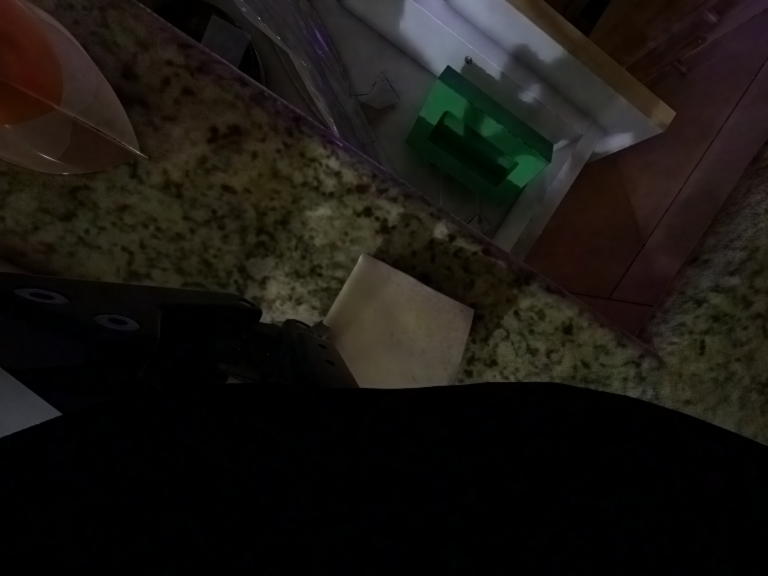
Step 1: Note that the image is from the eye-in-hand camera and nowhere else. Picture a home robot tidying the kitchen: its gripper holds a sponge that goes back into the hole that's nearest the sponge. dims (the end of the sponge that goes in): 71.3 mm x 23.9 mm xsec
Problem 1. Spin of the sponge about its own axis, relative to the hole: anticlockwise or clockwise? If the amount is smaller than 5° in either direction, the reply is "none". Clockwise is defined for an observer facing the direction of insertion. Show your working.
Across its leading end, its midline runs from (359, 262) to (466, 315)
Matched to the hole, that would run from (361, 257) to (461, 318)
So it's rolled about 8° anticlockwise
Final answer: Anticlockwise
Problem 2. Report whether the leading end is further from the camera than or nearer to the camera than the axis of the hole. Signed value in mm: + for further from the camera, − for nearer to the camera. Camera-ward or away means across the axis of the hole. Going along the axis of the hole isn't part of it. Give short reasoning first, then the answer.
Leading end at (412, 289), hole at (472, 150)
Gap along the axis ≈ 150.1 mm
Pushed straight in, it lands at (471, 155)
Its miss has a component of 4.8 px further from the camera
Scale that way ≈ 1.17 px/mm
Offset = 4.8 / 1.17 = 4.1 mm
Final answer: +4.1
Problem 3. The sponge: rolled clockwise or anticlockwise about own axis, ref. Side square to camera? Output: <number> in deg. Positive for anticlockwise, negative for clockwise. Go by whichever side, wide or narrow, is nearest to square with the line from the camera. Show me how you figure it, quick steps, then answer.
Across its leading end, its midline runs from (359, 262) to (466, 315)
Square to the camera, that would run from (358, 266) to (469, 312)
So it's rolled about 7° clockwise
Final answer: -7
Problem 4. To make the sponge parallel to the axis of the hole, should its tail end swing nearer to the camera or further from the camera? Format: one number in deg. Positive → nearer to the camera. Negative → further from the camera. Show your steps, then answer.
If it were straight, the sponge would be seen about 57° from end-on
It's seen about 56° from end-on
Its tail end leans 57 - 56 = 1° nearer to the camera, so its leading end points further from the camera
Final answer: -1
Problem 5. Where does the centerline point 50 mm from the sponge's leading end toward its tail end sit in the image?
(380, 367)
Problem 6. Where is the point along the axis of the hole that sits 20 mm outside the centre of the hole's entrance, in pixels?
(467, 163)
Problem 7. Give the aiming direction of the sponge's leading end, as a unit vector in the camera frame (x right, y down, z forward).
[0.38, -0.76, 0.53]
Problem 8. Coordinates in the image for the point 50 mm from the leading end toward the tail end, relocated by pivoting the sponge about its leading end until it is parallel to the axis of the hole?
(379, 367)
